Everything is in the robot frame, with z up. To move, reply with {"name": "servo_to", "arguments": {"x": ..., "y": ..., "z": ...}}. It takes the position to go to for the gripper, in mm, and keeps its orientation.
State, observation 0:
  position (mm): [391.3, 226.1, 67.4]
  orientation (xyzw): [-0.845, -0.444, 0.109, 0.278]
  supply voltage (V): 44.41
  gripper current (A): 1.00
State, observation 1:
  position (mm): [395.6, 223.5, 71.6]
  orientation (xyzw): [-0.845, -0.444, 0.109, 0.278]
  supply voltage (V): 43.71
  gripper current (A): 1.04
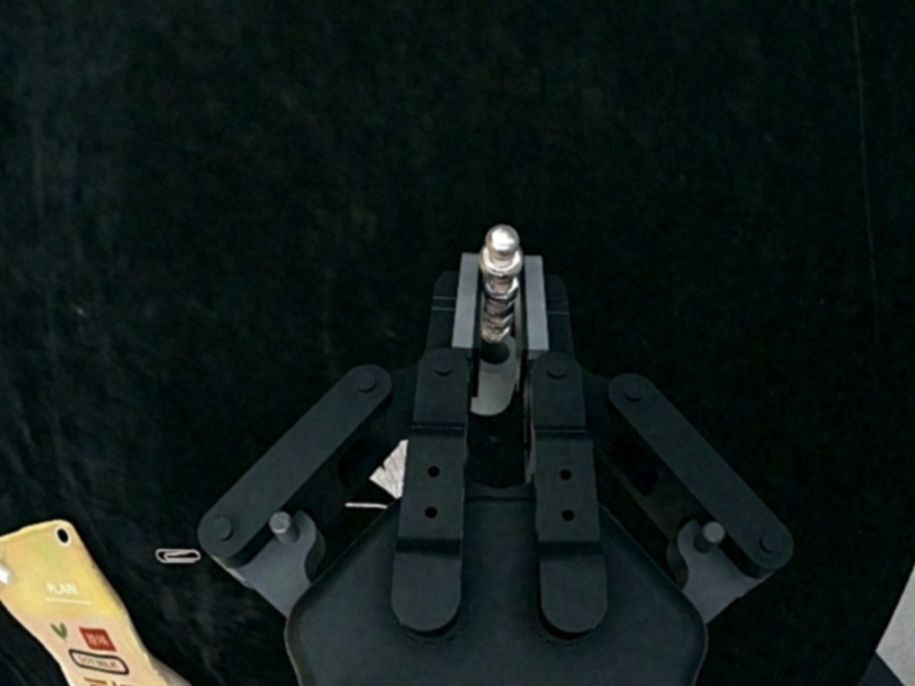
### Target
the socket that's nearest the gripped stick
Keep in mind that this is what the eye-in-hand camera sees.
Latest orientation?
[-0.845, -0.444, 0.109, 0.278]
